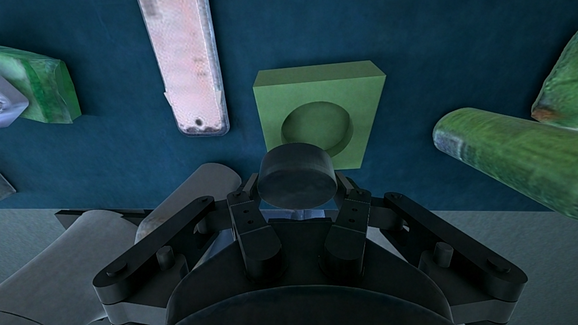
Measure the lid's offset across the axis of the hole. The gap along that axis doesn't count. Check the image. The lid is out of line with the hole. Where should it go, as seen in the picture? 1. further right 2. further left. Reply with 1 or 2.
1
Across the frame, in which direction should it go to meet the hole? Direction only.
right
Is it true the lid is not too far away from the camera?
No
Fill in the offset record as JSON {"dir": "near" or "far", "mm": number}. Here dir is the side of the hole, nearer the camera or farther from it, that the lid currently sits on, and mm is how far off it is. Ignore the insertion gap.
{"dir": "far", "mm": 10.0}
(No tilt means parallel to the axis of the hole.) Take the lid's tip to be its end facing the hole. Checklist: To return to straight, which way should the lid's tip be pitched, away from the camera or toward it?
The tip should be pitched 4° away from the camera.
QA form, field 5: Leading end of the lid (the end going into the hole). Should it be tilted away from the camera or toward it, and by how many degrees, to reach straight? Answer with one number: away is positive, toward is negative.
4°
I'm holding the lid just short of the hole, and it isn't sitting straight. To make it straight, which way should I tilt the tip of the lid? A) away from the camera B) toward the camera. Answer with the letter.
A
